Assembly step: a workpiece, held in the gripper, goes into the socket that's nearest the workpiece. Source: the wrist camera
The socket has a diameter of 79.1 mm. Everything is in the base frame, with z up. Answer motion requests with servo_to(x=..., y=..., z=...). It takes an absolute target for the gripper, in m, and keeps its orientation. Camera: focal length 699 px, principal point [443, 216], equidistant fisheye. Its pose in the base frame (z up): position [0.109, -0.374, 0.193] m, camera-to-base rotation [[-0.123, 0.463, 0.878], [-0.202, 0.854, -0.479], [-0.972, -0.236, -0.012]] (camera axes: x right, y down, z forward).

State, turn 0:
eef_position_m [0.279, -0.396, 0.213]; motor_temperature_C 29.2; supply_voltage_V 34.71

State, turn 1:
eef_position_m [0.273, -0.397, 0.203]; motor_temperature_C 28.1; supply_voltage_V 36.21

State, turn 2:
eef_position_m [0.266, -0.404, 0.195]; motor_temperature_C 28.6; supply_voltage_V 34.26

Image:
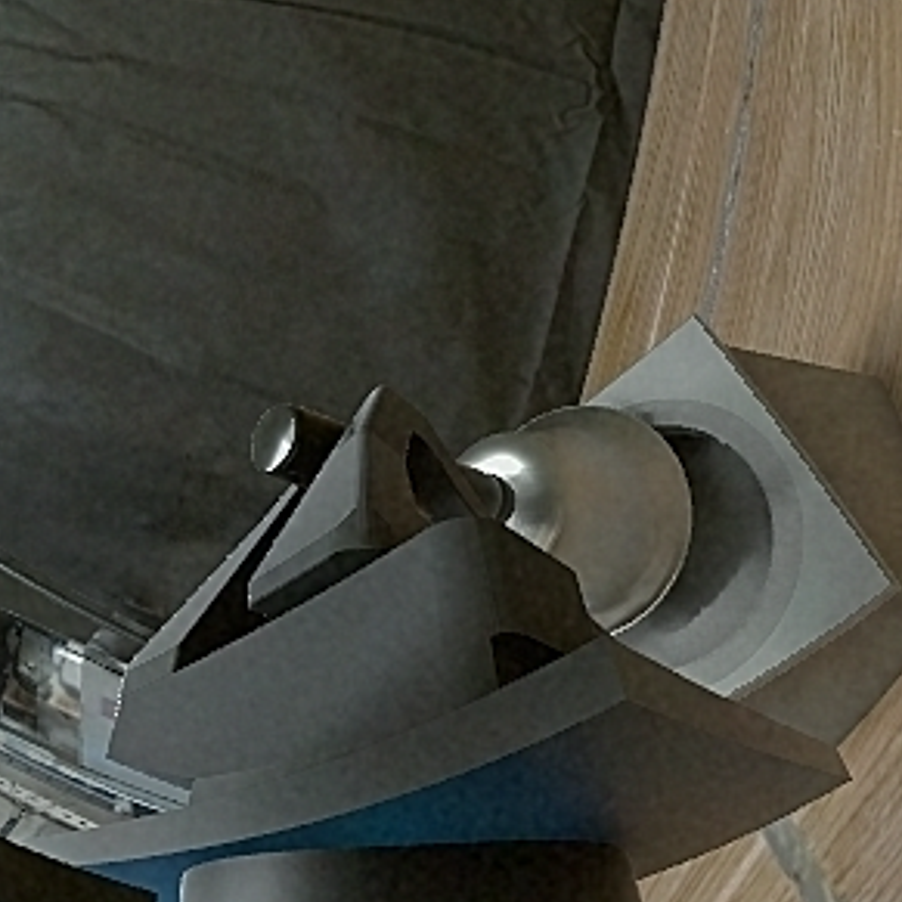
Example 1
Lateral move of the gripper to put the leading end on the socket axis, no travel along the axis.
servo_to(x=0.249, y=-0.399, z=0.179)
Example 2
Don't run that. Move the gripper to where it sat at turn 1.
servo_to(x=0.273, y=-0.397, z=0.203)
